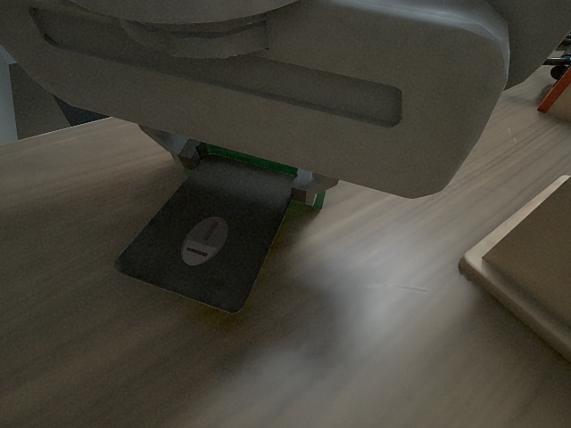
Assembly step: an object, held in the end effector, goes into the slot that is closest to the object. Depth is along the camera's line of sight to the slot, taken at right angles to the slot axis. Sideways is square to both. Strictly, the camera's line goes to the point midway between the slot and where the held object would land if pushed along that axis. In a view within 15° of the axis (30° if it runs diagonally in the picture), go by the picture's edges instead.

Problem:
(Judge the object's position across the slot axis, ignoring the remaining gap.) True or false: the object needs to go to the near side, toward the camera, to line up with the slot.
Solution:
False
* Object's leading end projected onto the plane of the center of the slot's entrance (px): (256, 161)
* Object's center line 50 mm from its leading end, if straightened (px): (222, 220)

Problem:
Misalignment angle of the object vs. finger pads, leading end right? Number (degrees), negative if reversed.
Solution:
0
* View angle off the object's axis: 43°
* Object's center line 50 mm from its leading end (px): (220, 216)
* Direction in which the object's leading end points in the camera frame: [0.30, -0.69, 0.66]

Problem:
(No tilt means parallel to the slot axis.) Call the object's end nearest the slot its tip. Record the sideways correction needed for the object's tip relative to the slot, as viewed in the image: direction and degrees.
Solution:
Left, 2°

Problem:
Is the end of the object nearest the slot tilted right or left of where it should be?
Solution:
right

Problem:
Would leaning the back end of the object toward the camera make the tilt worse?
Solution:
Yes

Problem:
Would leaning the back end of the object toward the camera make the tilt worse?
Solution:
Yes
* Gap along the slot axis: 5.1 mm
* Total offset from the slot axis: 4.7 mm
